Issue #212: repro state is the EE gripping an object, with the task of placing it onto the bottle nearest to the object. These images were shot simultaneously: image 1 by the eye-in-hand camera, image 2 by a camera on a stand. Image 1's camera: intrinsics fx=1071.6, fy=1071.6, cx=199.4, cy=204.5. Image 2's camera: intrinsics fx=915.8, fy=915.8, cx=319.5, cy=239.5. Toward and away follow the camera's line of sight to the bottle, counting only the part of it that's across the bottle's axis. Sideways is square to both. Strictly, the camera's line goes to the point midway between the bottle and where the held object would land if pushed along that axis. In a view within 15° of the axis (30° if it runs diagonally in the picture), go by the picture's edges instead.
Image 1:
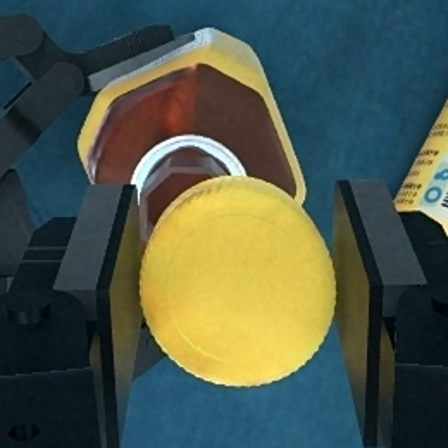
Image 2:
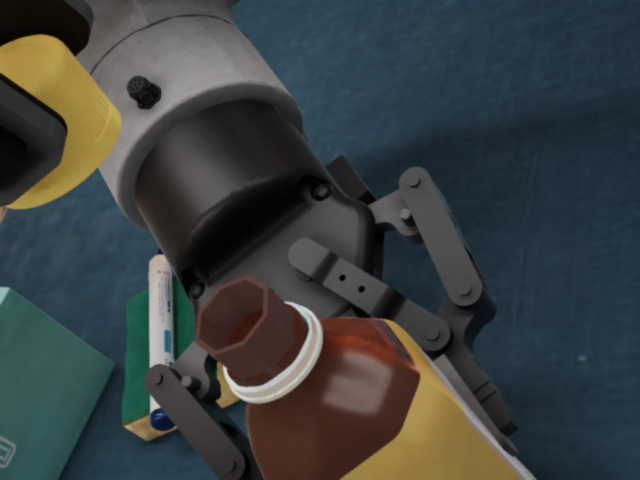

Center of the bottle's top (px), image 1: (188, 217)
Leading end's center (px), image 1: (238, 267)
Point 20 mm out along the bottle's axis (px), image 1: (186, 238)
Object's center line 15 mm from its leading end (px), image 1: (240, 282)
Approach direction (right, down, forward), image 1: [0.02, -0.21, 0.98]
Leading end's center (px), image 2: (58, 154)
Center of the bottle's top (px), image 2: (230, 314)
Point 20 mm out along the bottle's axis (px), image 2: (184, 272)
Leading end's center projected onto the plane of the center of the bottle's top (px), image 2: (254, 334)
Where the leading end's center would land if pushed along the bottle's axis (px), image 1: (232, 183)

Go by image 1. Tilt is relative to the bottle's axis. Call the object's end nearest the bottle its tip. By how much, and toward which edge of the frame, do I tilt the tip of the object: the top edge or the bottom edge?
7° toward the top edge

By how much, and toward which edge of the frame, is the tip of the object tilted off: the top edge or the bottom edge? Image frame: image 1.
7° toward the bottom edge

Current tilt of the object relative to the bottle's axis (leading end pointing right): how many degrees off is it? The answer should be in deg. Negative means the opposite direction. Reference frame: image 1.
0

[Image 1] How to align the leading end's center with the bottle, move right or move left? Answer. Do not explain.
Left

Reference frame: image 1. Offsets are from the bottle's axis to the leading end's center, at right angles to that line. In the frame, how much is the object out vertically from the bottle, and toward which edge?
7.9 mm, toward the top edge

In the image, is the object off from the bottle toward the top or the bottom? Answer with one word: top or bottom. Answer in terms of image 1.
top
